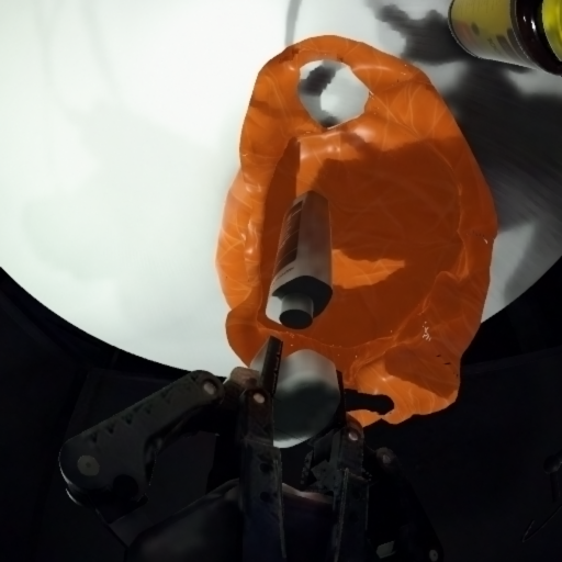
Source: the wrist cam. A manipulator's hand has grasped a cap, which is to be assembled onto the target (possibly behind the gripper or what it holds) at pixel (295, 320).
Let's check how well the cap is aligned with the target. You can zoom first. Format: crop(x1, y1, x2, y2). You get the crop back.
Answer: crop(220, 290, 390, 460)
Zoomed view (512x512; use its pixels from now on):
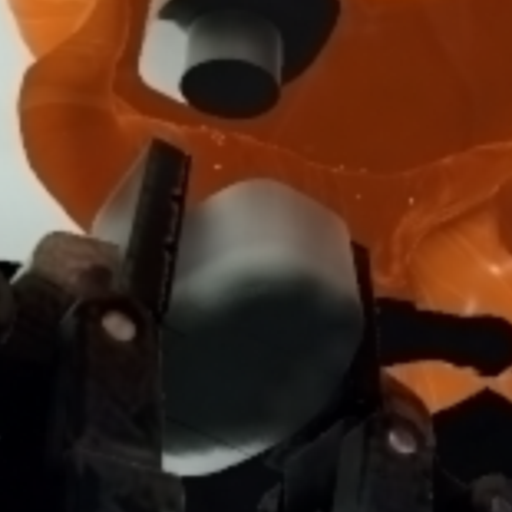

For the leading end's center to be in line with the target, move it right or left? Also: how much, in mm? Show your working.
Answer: Leading end at [224, 293], target at [229, 91]
Gap along the axis ≈ 36.8 mm
Pushed straight on, it lands at [241, 109]
Its miss has a component of 13.8 px right
Scale that way ≈ 5.53 px/mm
Offset = 13.8 / 5.53 = 2.5 mm
=> 2.5 mm left

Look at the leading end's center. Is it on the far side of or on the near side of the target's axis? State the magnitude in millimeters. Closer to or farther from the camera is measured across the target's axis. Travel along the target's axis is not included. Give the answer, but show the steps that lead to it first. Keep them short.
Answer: Leading end at [224, 293], target at [229, 91]
Gap along the axis ≈ 36.8 mm
Pushed straight on, it lands at [241, 109]
Its miss has a component of 17.4 px to the far side
Scale that way ≈ 3.3 px/mm
Offset = 17.4 / 3.3 = 5.3 mm
=> 5.3 mm to the far side

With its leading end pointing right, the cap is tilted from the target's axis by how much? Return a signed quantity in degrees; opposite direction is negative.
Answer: -3

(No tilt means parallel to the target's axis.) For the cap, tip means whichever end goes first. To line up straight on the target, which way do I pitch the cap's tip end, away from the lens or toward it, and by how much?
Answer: Toward the lens, 26°

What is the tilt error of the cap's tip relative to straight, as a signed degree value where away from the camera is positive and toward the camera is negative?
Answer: +26°
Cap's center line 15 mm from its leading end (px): [223, 358]
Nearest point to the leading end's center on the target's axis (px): [209, 278]
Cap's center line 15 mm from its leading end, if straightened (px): [215, 381]
